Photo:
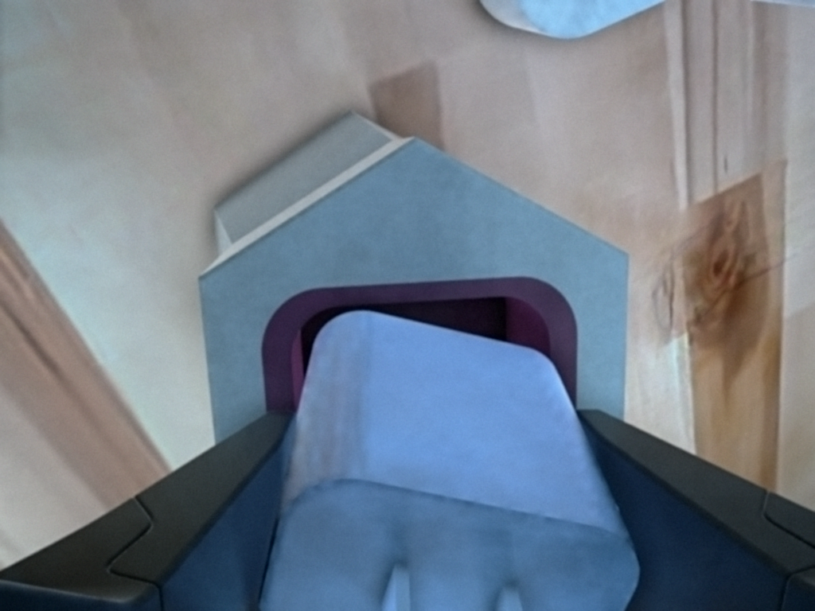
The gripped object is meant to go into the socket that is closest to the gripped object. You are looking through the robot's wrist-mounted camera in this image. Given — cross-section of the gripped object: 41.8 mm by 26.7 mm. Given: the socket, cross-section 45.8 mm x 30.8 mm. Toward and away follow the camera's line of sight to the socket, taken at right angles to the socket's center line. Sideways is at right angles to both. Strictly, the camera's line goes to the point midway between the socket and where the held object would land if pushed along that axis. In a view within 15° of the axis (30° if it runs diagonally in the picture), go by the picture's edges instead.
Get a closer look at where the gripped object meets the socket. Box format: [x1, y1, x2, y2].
[160, 171, 600, 611]
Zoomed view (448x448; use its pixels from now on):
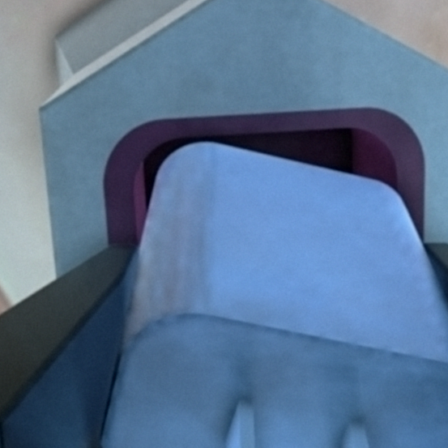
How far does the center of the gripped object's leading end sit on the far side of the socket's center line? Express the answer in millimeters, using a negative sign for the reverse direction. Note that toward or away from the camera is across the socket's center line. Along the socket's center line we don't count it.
0.0
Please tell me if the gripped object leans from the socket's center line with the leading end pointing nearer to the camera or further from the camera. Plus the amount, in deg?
nearer, 9 degrees
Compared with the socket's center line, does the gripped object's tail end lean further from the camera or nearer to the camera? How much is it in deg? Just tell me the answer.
further, 9 degrees
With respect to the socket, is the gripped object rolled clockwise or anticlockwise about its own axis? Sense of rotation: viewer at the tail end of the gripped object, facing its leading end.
clockwise
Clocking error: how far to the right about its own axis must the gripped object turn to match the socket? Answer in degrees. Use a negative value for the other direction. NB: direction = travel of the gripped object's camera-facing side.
-16
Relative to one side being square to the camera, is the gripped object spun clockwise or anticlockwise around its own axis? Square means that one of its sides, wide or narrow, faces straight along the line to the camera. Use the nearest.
clockwise
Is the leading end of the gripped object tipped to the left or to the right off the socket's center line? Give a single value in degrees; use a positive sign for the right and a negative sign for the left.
+8
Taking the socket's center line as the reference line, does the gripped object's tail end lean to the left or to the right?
left
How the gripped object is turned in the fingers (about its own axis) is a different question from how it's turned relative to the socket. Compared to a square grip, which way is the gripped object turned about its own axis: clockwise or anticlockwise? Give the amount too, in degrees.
clockwise, 14 degrees
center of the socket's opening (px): (269, 218)
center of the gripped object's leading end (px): (273, 231)
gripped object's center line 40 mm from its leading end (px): (292, 412)
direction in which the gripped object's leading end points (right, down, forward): [-0.03, -0.40, 0.91]
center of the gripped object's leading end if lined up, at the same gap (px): (274, 231)
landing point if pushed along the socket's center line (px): (268, 218)
